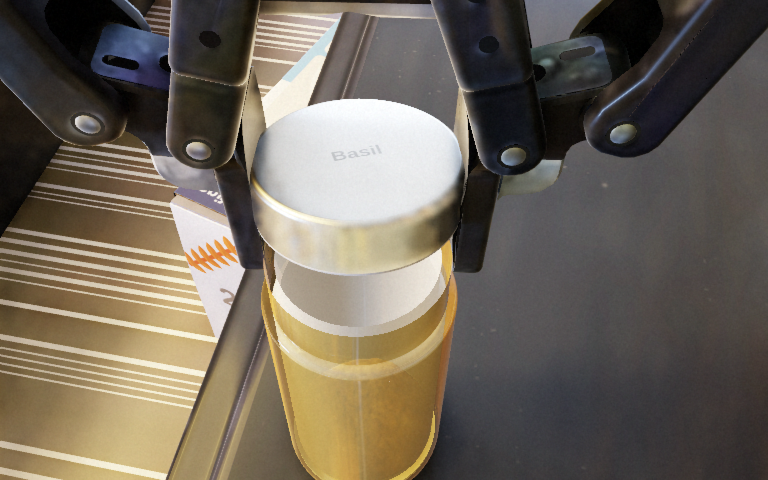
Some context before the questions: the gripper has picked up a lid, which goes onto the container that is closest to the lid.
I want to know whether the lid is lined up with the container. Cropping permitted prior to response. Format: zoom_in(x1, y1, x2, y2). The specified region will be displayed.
zoom_in(100, 70, 510, 480)
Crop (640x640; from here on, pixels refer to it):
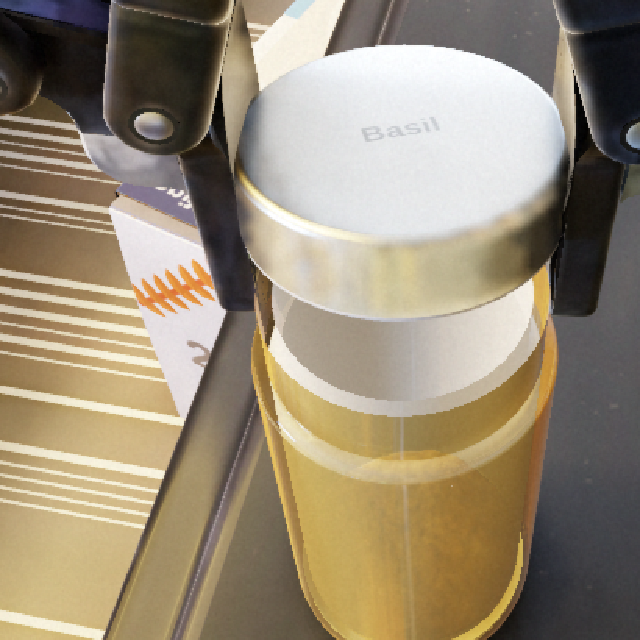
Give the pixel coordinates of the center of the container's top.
(404, 337)
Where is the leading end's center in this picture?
(402, 209)
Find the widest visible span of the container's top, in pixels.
299 px
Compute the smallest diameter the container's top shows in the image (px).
246 px
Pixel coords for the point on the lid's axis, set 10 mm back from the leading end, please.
(401, 150)
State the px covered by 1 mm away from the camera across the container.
5.9
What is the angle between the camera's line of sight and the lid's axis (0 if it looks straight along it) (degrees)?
51 degrees
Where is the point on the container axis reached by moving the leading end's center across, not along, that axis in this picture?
(402, 276)
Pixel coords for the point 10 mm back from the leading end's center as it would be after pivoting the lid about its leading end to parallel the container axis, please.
(401, 159)
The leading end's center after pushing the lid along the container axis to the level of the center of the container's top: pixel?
(405, 272)
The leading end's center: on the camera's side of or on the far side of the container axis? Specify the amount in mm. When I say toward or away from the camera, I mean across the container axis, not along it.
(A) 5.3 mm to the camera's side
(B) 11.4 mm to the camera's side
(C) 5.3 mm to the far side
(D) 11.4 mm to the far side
D
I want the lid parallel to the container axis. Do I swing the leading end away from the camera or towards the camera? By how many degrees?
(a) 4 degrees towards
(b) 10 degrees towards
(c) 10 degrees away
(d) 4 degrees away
c
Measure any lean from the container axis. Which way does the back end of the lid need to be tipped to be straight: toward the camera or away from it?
The back end needs to be tipped toward the camera.
